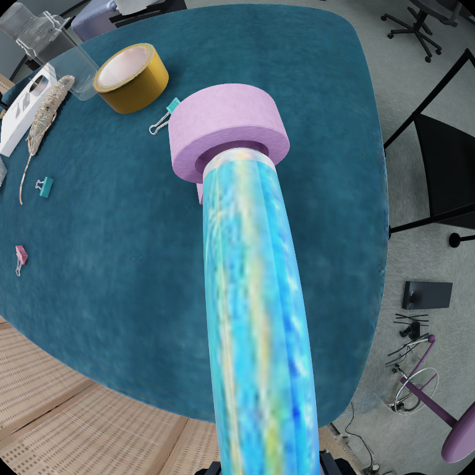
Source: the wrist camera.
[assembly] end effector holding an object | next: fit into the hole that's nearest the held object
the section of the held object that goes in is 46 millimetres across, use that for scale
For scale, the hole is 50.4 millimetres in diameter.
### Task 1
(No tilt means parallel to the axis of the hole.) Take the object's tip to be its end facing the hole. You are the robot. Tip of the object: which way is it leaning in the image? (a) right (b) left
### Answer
a
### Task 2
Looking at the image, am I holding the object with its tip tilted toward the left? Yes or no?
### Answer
No
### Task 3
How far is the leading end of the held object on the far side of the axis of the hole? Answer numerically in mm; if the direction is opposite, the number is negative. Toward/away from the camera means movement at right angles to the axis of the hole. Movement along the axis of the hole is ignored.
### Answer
-2.5
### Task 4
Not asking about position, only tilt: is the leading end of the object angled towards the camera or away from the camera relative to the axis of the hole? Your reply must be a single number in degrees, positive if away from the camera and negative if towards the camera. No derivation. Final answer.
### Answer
20
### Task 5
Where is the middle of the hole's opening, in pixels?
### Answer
(232, 160)
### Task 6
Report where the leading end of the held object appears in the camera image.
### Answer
(238, 170)
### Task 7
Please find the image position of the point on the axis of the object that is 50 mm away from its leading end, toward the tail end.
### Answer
(247, 240)
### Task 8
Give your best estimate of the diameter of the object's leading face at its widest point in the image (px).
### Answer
64 px
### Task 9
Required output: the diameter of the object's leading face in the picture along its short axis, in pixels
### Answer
44 px
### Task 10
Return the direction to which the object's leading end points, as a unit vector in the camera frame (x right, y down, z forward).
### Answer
[-0.09, -0.89, 0.45]
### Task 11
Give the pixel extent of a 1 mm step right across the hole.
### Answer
1.5
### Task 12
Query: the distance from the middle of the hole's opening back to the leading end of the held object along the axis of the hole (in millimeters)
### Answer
9.3 mm
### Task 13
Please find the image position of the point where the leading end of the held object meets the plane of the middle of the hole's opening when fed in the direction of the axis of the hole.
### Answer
(235, 158)
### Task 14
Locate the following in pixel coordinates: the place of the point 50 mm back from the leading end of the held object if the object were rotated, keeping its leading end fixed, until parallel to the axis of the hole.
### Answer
(255, 246)
